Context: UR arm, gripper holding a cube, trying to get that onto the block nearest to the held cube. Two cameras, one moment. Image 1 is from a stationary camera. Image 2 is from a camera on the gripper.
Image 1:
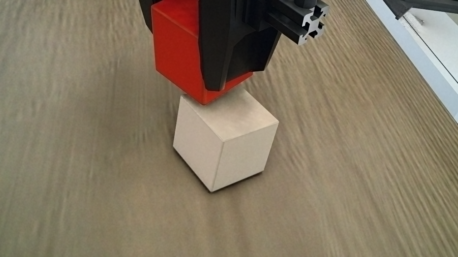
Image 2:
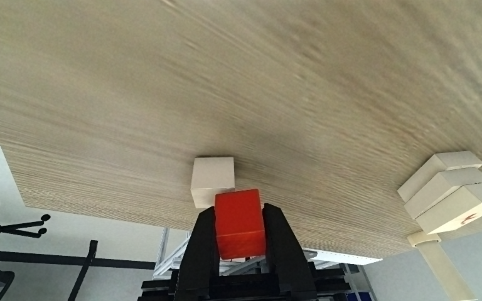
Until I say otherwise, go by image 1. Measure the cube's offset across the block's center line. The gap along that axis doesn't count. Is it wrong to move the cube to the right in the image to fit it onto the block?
No
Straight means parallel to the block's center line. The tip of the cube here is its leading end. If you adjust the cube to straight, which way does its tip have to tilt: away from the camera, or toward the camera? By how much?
Toward the camera, 8 degrees
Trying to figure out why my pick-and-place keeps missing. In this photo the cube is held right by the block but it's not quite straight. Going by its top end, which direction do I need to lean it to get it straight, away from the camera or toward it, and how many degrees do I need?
Away from the camera, 8°
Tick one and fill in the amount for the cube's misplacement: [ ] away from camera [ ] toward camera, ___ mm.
Away from camera, 13 mm
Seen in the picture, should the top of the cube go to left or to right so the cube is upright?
right
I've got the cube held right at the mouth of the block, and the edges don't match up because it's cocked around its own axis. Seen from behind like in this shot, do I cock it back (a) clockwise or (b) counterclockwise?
a
